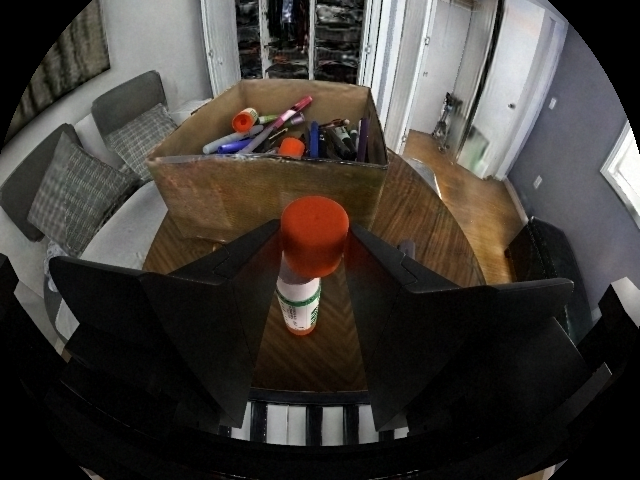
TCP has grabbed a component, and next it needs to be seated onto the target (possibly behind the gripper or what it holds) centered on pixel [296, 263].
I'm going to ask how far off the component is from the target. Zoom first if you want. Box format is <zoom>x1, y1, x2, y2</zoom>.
<zoom>250, 180, 400, 330</zoom>
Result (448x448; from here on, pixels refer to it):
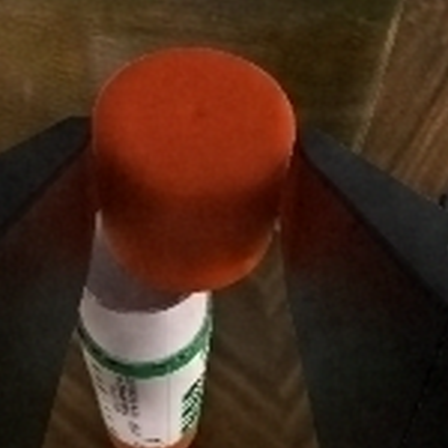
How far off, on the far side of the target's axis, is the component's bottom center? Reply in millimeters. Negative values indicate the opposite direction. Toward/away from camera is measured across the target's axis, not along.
0.9
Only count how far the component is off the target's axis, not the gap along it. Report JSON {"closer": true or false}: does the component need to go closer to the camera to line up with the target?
{"closer": true}
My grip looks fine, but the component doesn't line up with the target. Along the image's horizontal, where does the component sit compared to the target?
To the right of it.
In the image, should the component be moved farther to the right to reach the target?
No
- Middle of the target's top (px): (139, 249)
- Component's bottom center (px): (187, 216)
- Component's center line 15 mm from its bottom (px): (191, 153)
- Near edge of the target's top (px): (138, 315)
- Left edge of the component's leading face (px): (101, 216)
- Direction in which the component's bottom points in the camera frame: [-0.06, 0.60, 0.80]
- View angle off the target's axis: 30.6°
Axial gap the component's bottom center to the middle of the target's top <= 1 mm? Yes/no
No
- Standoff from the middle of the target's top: 7.9 mm
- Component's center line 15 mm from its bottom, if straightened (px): (190, 154)
